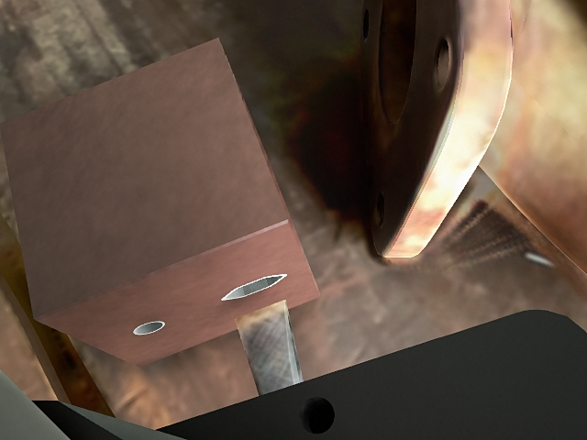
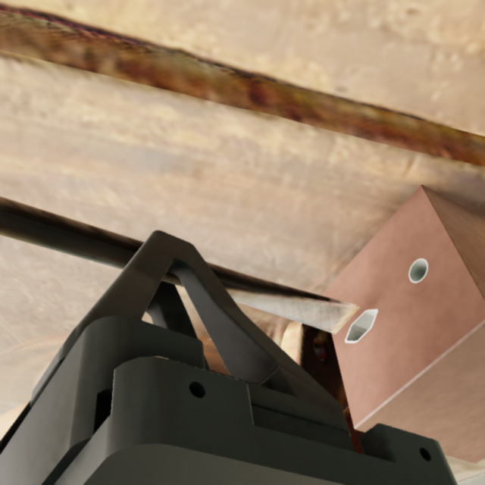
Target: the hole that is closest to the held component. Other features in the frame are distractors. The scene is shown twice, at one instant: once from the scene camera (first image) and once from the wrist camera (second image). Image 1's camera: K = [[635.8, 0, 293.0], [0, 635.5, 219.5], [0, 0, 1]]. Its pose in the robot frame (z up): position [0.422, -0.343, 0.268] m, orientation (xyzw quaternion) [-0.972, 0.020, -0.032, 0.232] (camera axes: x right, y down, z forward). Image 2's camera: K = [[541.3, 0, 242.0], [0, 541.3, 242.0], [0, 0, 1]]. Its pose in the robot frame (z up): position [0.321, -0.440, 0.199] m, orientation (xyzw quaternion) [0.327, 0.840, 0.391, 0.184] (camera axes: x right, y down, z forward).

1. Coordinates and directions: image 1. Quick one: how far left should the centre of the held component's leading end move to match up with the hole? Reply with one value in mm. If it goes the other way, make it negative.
-0.4
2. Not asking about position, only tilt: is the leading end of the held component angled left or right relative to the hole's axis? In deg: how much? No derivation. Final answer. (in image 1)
right, 3 deg
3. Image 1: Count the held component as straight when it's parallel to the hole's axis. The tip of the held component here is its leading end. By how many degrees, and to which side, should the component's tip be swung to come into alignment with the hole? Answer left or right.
3 degrees, left
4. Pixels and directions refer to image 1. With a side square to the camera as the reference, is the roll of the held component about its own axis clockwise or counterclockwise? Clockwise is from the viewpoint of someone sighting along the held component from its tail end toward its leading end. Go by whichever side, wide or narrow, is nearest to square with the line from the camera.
counterclockwise
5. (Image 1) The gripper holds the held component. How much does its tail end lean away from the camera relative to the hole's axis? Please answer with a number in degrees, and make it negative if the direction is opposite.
-7
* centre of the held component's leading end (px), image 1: (260, 309)
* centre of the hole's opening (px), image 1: (254, 287)
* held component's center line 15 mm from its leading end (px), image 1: (272, 356)
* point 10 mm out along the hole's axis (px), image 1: (264, 317)
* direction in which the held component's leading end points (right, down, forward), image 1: [-0.26, -0.81, 0.53]
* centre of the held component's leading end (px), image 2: (347, 320)
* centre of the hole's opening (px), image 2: (361, 326)
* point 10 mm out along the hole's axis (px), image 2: (341, 318)
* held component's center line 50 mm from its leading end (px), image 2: (242, 288)
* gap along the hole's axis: 7.3 mm
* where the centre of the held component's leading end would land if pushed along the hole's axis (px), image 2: (361, 325)
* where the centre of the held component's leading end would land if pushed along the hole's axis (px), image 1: (252, 287)
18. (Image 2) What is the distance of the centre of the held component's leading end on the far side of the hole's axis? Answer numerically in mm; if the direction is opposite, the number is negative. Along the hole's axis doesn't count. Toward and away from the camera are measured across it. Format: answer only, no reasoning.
-0.2
